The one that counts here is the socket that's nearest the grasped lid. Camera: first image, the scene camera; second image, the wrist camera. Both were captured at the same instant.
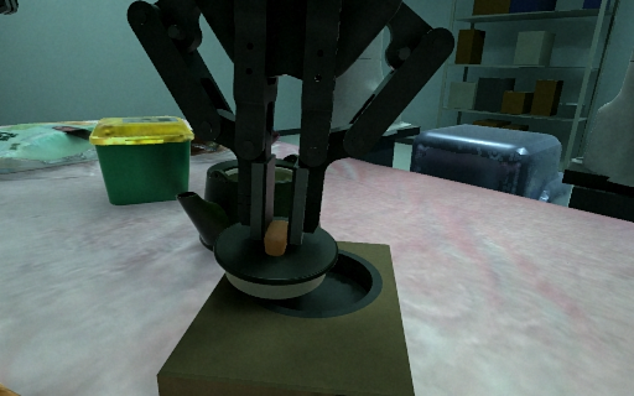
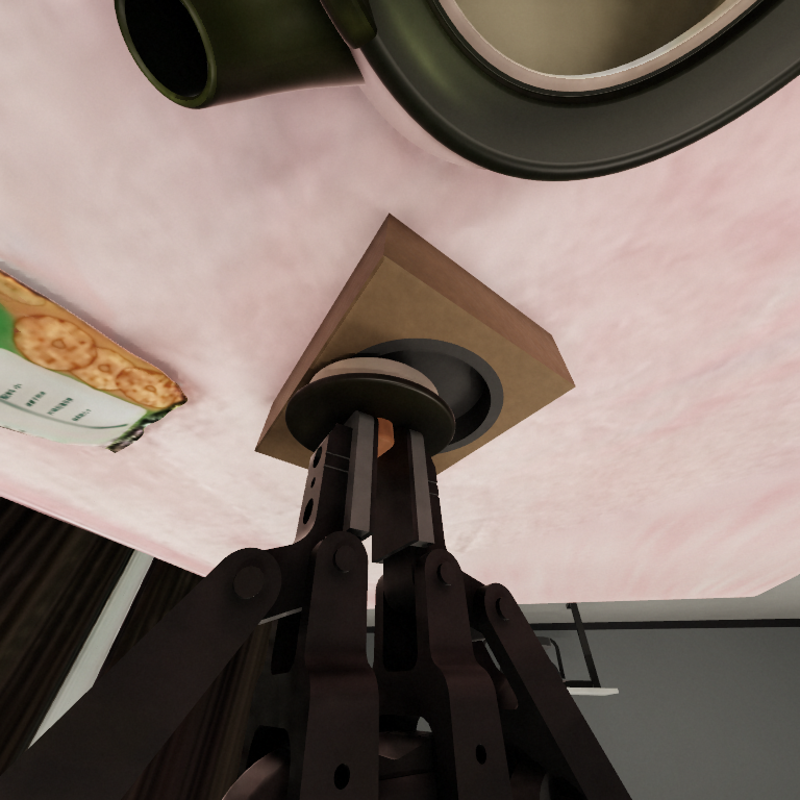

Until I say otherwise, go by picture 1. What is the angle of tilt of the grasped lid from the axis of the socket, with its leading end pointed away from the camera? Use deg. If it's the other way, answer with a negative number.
6
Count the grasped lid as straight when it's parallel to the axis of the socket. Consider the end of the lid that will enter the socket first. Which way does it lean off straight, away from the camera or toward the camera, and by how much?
Away from the camera, 6°
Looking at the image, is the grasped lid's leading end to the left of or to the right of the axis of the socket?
left
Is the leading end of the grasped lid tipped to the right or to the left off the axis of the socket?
left
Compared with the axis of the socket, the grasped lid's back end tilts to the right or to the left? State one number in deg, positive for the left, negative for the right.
-3
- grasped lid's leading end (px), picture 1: (276, 268)
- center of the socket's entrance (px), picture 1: (311, 275)
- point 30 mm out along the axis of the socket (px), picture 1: (313, 219)
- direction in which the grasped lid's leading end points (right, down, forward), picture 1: [-0.08, 0.91, 0.40]
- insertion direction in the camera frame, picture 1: [-0.03, 0.95, 0.31]
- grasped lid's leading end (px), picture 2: (373, 401)
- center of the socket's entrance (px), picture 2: (414, 408)
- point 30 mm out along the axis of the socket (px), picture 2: (415, 474)
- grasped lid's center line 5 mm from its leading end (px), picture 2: (372, 412)
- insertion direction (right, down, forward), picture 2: [0.03, -0.74, 0.68]
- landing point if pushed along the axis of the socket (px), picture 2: (374, 393)
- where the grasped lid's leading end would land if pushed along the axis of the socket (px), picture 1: (276, 275)
